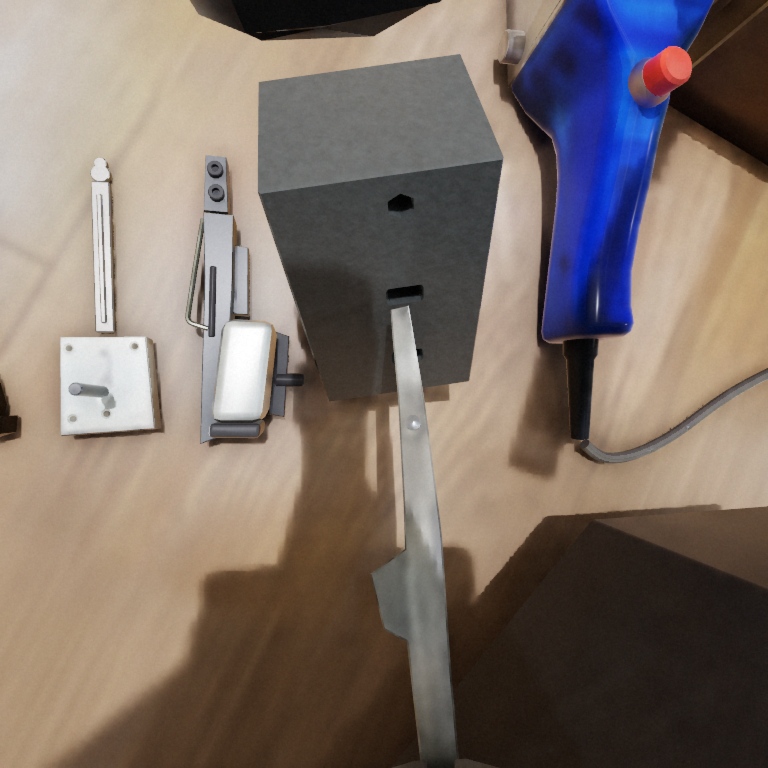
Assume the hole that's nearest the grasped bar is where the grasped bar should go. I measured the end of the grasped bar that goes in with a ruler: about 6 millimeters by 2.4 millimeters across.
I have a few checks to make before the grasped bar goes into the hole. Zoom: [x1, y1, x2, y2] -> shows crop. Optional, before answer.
[330, 270, 490, 430]
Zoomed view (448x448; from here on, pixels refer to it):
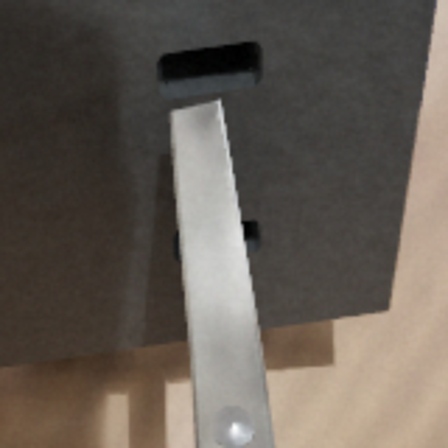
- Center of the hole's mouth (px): [209, 70]
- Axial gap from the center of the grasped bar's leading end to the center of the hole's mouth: 0.004 m
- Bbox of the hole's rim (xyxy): [155, 39, 261, 100]

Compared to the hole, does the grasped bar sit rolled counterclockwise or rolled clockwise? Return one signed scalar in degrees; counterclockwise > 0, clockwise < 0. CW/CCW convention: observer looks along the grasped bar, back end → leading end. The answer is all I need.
2

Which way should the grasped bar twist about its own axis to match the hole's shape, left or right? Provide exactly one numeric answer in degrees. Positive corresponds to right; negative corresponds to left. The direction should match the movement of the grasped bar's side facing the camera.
2

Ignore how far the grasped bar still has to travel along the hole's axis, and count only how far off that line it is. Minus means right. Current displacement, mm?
2 mm

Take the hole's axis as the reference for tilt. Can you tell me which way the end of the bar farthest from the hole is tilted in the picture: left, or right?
Left

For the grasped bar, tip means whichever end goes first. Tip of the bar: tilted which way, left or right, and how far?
4° to the right
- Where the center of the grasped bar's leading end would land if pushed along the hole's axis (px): [189, 76]
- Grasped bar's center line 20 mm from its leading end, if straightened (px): [228, 282]

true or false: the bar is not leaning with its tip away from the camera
true

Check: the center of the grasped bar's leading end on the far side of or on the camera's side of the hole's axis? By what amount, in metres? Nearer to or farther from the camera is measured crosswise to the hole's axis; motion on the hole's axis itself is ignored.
0.000 m
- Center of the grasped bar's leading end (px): [195, 106]
